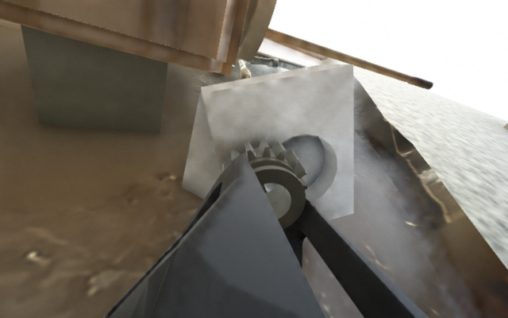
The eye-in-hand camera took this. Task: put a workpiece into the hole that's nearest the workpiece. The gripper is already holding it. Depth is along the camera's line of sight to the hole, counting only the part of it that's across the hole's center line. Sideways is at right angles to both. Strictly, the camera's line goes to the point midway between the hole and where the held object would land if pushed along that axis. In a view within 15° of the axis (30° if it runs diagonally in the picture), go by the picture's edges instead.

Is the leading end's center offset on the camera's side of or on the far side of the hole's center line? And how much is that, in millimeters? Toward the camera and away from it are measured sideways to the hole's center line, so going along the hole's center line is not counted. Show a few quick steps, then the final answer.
Leading end at (260, 177), hole at (301, 172)
Gap along the axis ≈ 2.3 mm
Pushed straight in, it lands at (259, 175)
Its miss has a component of 22.0 px towards the camera
Scale that way ≈ 1.75 px/mm
Offset = 22.0 / 1.75 = 12.6 mm
Final answer: Camera's side, 12.6 mm

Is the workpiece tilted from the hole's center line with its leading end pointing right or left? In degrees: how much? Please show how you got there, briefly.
Leading end at (260, 177)
10 mm back along its center line: (264, 187)
If it were straight, that would be at (266, 187)
The difference has a component of 2.1 px left
At about 2.26 px/mm, that's 2.1 / 2.26 = 0.9 mm
Its rear end leans asin(0.9 / 10) = 5° that way, so its leading end points right
Final answer: Right, 5°
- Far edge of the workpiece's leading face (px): (282, 204)
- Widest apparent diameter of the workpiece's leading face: 81 px
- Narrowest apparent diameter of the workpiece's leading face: 71 px
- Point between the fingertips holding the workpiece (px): (265, 187)
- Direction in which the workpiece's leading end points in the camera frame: [-0.12, -0.39, 0.91]
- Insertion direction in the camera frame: [-0.20, -0.36, 0.91]
